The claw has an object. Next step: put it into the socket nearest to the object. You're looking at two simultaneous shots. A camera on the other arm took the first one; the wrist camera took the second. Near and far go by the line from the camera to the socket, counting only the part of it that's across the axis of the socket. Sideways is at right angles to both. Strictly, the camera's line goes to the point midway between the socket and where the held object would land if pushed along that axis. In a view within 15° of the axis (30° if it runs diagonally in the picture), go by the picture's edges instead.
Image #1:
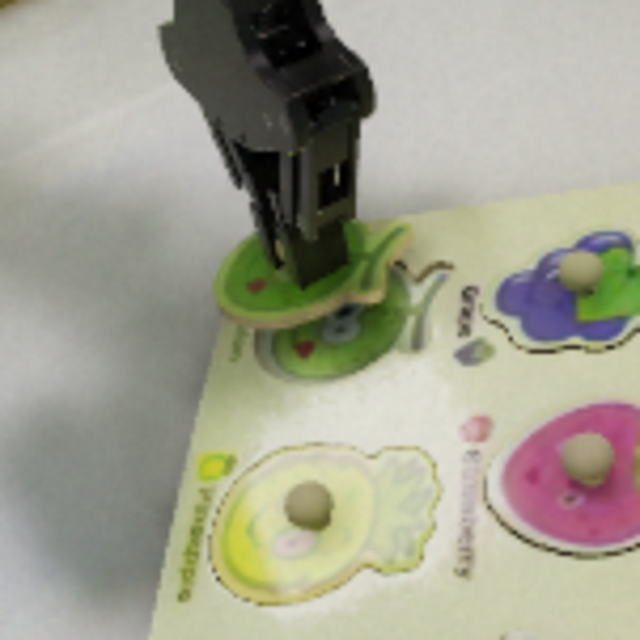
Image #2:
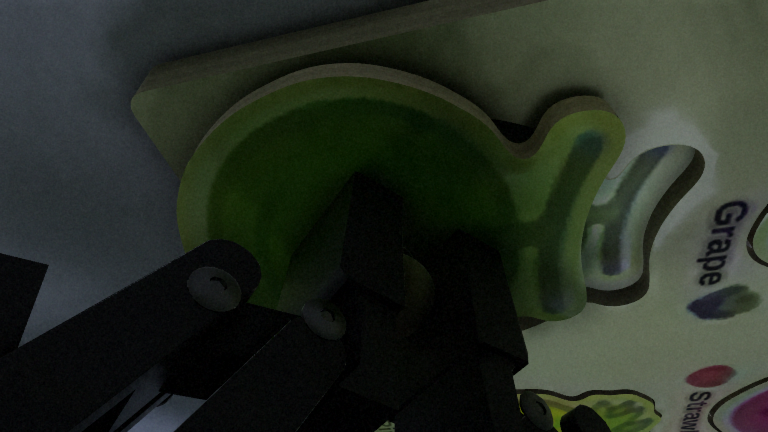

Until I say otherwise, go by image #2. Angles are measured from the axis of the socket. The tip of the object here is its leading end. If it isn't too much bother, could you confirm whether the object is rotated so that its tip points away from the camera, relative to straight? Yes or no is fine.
Yes
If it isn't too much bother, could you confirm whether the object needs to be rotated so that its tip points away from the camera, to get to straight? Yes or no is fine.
No
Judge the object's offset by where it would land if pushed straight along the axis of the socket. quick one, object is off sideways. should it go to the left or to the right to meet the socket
to the right
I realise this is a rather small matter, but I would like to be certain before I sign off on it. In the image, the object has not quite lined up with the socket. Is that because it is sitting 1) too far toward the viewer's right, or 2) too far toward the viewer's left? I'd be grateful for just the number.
2
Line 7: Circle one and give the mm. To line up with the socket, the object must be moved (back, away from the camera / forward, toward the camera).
Back, away from the camera, 12.3 mm
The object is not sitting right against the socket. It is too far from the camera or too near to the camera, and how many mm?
Too near to the camera, by 12.3 mm.
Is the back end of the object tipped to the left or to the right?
right
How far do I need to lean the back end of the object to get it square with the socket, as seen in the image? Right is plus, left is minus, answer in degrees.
-2°
